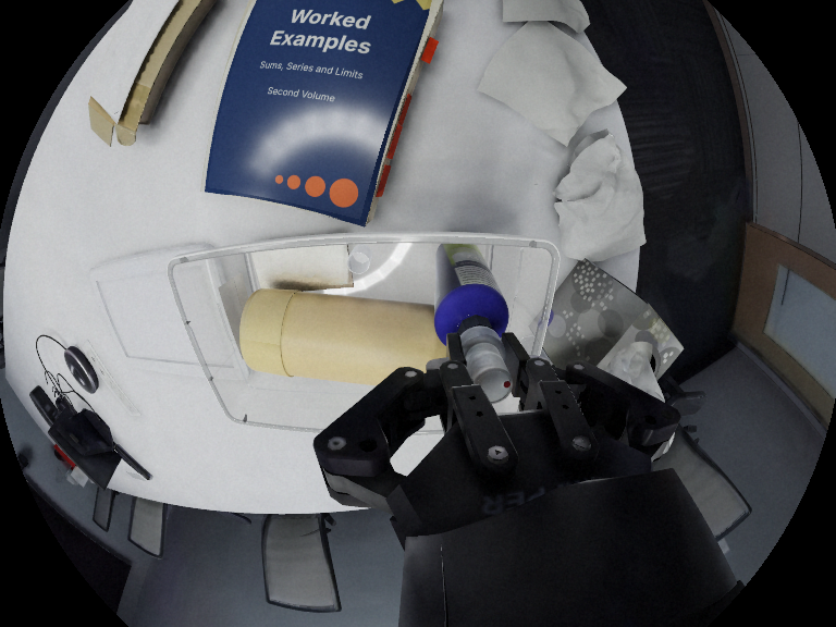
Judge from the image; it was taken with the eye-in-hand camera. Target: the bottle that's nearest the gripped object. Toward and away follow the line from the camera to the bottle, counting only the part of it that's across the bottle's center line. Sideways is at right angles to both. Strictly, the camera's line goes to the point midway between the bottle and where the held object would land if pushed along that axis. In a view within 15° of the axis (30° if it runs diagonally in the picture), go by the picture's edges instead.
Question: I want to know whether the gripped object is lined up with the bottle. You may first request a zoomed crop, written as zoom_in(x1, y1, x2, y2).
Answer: zoom_in(390, 300, 570, 480)
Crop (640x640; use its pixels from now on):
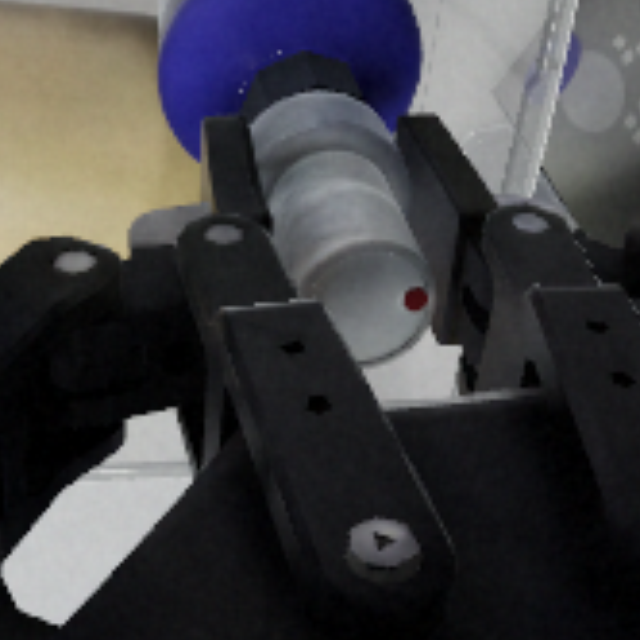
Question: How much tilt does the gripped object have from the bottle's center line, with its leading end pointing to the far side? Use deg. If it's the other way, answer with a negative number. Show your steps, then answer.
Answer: If it were straight, the gripped object would be seen about 38° from end-on
It's seen about 24° from end-on
Its rear end leans 38 - 24 = 14° to the near side, so its leading end points to the far side
Answer: 14
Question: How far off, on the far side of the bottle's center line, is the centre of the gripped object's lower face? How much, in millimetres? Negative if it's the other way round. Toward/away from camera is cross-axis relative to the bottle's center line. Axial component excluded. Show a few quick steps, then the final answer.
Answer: Leading end at (315, 170), bottle at (315, 142)
Gap along the axis ≈ 4.7 mm
Pushed straight on, it lands at (309, 154)
Its miss has a component of 9.1 px to the far side
Scale that way ≈ 4.71 px/mm
Offset = 9.1 / 4.71 = 1.9 mm
Answer: 1.9
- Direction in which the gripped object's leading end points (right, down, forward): [0.02, -0.25, 0.97]
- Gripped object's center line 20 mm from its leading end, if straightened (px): (341, 245)
